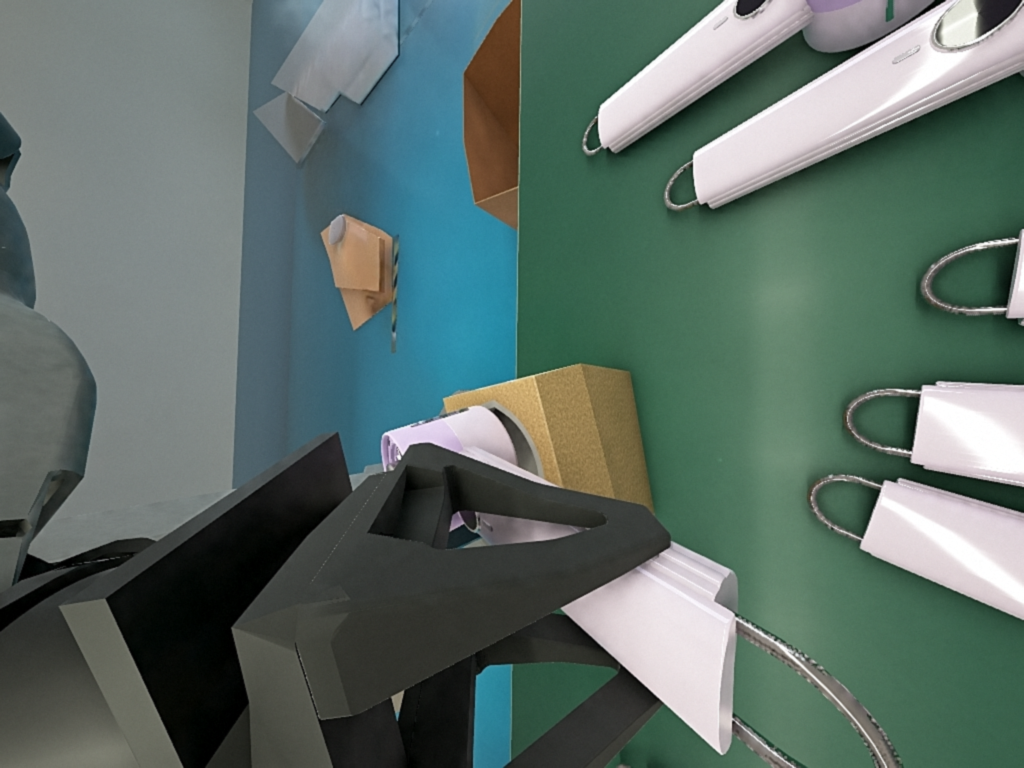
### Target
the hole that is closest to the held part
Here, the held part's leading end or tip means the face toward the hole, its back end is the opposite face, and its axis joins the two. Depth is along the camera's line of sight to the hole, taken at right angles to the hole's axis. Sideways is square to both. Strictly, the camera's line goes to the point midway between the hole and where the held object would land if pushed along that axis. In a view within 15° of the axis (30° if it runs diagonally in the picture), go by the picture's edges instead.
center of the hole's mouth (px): (501, 459)
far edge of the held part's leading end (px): (471, 460)
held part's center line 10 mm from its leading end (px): (476, 456)
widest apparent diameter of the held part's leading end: 97 px
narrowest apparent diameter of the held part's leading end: 46 px
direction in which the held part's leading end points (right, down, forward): [0.78, -0.22, 0.58]
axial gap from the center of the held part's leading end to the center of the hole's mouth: 4.4 mm
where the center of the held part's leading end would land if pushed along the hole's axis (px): (494, 449)
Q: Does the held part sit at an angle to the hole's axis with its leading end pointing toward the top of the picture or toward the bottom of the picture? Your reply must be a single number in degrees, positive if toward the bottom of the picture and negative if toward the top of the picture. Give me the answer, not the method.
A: 1
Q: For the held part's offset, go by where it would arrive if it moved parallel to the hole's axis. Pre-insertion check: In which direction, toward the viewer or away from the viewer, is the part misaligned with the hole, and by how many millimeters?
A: Away from the viewer, 2.5 mm
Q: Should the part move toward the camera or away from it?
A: toward
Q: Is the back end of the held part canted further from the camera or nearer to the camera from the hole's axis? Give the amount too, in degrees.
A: 2° further
